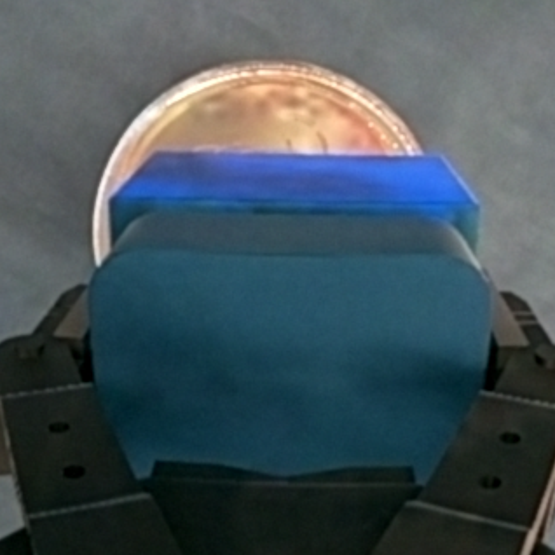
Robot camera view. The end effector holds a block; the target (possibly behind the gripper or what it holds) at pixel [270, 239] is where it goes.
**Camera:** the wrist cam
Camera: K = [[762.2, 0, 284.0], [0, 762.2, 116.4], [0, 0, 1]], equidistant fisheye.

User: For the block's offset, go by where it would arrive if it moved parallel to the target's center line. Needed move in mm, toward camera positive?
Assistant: 9.7 mm
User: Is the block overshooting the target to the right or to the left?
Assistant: right
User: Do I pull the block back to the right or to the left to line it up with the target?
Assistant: left
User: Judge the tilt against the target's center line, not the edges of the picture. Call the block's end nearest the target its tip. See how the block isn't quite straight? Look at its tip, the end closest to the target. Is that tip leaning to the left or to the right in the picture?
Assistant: Right
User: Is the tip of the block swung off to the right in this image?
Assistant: Yes.
